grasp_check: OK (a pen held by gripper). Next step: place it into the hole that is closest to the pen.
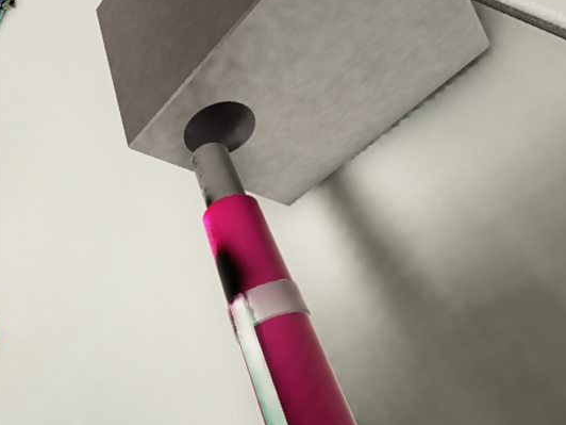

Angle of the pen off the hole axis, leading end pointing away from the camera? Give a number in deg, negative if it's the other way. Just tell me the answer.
2
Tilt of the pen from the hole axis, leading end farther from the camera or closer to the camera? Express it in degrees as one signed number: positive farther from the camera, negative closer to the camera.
2
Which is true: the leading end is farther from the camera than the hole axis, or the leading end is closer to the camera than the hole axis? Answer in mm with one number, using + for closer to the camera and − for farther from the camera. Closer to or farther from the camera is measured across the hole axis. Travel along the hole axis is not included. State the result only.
-4.5
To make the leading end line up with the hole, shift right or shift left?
right
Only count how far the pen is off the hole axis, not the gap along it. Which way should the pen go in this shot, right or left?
It should go right.
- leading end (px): (208, 154)
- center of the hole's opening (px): (220, 130)
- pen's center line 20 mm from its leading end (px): (243, 246)
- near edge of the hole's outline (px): (210, 104)
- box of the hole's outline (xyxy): [183, 101, 255, 157]
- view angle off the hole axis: 47°
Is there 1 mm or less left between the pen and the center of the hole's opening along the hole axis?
yes
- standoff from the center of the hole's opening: 0.2 mm
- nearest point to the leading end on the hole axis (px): (220, 131)
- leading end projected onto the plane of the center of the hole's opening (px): (208, 154)
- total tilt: 2°
